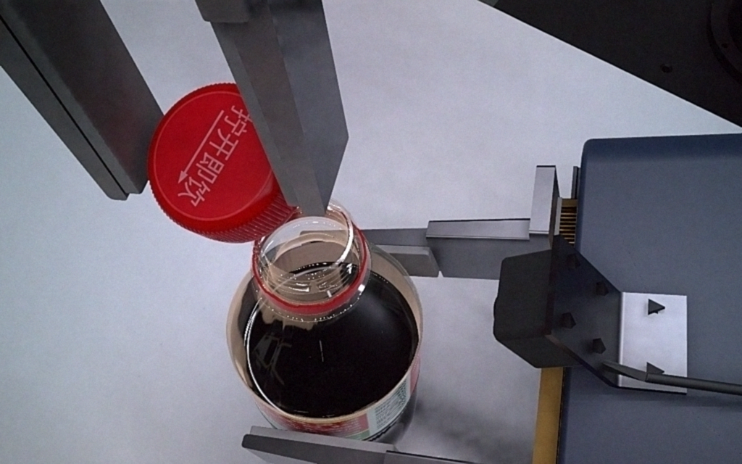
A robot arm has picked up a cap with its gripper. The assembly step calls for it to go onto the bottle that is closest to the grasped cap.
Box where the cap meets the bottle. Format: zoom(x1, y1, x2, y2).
zoom(30, 60, 400, 430)
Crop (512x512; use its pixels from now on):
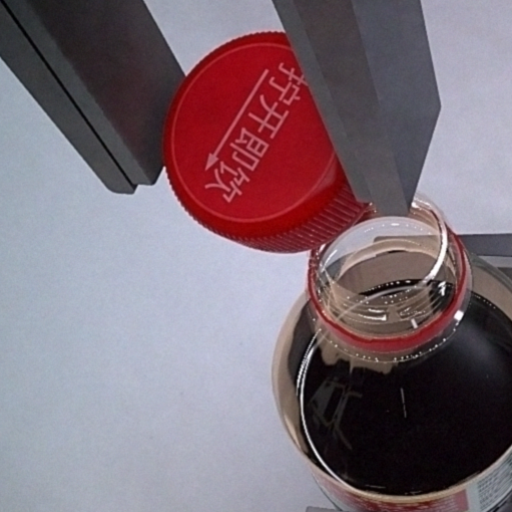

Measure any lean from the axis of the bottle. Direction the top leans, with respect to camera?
Toward the camera.

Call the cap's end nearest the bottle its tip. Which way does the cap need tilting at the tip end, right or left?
Left

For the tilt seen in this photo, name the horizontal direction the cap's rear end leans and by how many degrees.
Left, 17°

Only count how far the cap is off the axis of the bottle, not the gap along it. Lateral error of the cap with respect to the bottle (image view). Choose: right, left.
Left

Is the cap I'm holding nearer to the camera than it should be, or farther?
It's nearer than it should be.

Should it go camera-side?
No.
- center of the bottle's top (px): (379, 241)
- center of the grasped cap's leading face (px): (292, 153)
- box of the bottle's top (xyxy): [311, 181, 449, 304]
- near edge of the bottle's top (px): (398, 302)
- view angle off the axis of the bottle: 29 degrees
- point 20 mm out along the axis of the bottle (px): (365, 181)
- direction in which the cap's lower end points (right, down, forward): [0.25, 0.16, 0.96]
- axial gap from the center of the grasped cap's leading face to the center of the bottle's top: 36 mm
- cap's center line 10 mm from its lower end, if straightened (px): (279, 113)
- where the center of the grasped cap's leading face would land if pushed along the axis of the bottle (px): (330, 264)
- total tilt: 23 degrees
